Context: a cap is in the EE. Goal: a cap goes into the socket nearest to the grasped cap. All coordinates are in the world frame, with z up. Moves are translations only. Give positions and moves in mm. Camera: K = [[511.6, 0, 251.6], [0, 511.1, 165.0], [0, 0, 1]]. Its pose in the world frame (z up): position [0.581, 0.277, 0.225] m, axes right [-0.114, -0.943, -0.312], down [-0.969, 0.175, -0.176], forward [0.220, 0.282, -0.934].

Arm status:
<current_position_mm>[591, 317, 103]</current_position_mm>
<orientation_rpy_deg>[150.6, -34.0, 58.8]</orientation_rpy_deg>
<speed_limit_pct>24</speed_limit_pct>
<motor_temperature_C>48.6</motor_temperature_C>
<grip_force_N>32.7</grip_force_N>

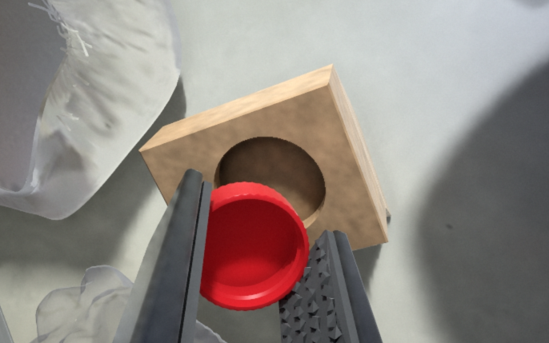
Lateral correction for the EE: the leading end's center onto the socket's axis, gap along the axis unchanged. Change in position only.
[-2, -1, -1]
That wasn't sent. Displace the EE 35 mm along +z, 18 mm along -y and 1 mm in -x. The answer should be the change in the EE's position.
[-1, -18, 35]
